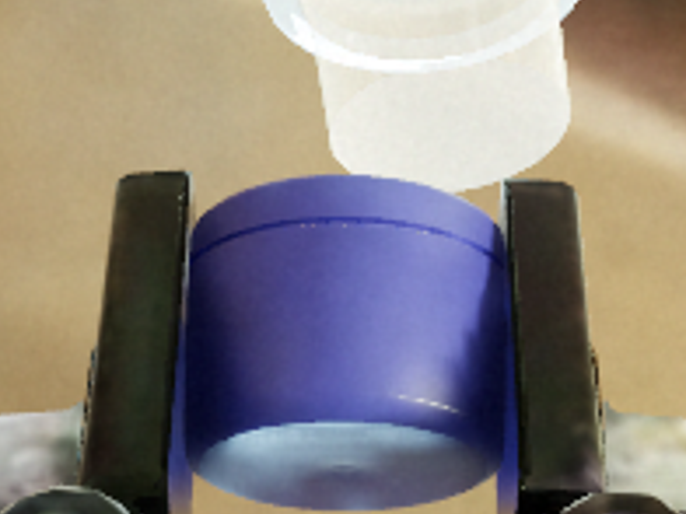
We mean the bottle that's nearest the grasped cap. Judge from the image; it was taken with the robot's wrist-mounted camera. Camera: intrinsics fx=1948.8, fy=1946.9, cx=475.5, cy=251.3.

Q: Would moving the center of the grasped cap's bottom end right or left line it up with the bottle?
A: right
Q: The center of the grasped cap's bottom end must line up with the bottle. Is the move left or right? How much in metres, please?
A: 0.011 m right
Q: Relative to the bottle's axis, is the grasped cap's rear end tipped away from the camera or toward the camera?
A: away
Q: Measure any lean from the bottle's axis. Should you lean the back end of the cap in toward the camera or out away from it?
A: toward
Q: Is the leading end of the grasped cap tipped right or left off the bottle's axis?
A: right
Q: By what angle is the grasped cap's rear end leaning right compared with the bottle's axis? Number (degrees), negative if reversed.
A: -6.8
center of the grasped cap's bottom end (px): [348, 242]
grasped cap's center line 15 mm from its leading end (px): [345, 396]
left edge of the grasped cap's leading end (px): [189, 245]
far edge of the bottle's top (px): [456, 191]
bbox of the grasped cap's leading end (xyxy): [188, 170, 507, 303]
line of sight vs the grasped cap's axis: 65.4°
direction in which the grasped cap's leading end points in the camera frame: [-0.01, -0.91, 0.41]
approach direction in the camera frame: [-0.13, -0.87, 0.48]
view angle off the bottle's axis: 57.5°
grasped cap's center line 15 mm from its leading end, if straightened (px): [364, 389]
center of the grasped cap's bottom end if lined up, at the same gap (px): [466, 231]
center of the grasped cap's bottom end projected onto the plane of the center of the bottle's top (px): [337, 139]
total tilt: 8.1°
